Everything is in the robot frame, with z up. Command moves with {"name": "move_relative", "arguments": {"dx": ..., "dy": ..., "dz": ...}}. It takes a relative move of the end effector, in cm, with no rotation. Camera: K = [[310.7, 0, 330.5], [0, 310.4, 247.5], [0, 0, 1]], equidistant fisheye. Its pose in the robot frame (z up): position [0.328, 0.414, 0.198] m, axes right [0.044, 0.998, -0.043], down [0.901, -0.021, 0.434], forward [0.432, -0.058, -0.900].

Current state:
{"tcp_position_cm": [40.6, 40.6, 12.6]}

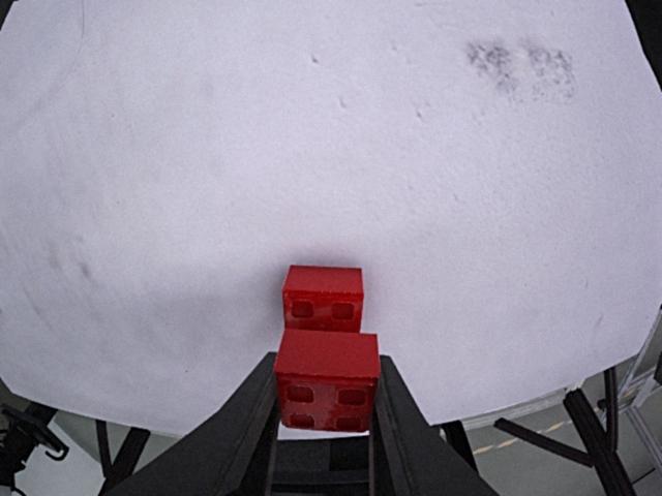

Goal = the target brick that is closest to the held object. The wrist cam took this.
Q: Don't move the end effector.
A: {"name": "move_relative", "arguments": {"dx": 0.0, "dy": 0.0, "dz": 0.0}}
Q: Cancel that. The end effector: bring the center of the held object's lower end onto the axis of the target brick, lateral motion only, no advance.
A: {"name": "move_relative", "arguments": {"dx": -0.4, "dy": -0.4, "dz": 0.0}}
